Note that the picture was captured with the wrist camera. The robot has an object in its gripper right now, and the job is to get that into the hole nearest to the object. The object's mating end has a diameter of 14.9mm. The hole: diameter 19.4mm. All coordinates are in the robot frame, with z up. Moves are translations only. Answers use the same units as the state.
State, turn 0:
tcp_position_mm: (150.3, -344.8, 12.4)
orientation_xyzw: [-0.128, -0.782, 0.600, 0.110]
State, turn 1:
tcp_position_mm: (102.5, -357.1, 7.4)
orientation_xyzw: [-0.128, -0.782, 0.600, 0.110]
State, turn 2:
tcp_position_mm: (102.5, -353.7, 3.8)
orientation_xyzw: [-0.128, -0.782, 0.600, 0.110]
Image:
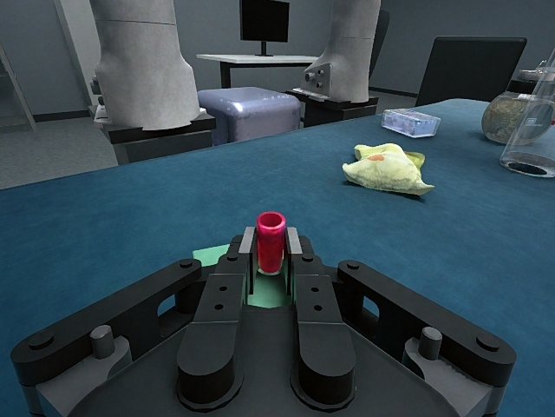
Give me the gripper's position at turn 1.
(102.5, -357.1, 7.4)

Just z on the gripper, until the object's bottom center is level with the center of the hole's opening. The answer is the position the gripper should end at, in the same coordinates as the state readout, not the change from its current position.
(102.5, -353.7, 1.8)

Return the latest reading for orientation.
[-0.128, -0.782, 0.600, 0.110]
